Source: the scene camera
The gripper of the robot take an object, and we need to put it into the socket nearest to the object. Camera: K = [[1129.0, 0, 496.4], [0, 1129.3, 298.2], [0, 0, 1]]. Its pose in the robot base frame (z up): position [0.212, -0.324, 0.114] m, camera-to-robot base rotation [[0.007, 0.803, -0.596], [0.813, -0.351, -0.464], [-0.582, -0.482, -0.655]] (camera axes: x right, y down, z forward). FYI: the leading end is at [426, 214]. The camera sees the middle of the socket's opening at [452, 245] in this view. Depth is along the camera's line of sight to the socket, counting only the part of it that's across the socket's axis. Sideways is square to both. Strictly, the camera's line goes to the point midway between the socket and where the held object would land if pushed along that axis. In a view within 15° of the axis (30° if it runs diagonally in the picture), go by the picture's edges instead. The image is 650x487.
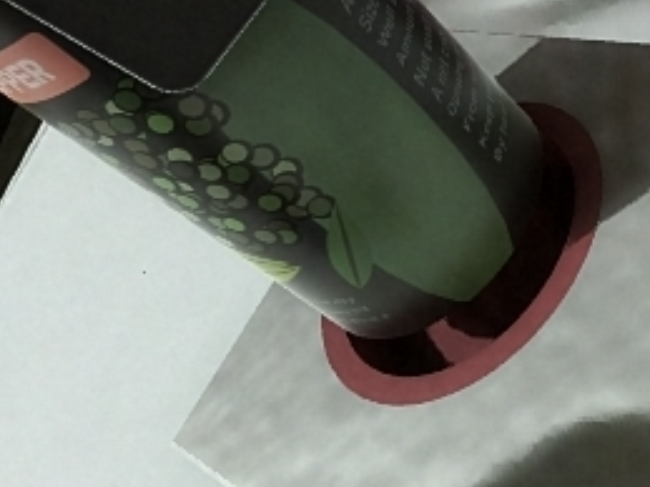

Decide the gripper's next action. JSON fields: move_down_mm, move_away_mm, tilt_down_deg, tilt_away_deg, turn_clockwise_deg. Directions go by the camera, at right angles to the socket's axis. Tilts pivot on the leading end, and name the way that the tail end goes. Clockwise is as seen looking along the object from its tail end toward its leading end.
{"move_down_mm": 1.1, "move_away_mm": -6.3, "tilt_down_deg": 0, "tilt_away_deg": 2, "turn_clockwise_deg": 0}

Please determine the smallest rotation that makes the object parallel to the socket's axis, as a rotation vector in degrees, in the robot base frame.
[1, -1, 0]

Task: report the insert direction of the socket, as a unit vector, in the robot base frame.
[0.00, 0.00, -1.00]

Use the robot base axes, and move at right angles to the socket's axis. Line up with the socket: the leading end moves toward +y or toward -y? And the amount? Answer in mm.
+y, 2.9 mm

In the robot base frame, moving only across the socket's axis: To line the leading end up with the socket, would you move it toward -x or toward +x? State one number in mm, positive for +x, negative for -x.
5.7
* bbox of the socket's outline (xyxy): [342, 126, 574, 376]
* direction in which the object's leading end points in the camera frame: [0.56, 0.47, 0.68]
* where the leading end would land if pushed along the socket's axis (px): [437, 223]
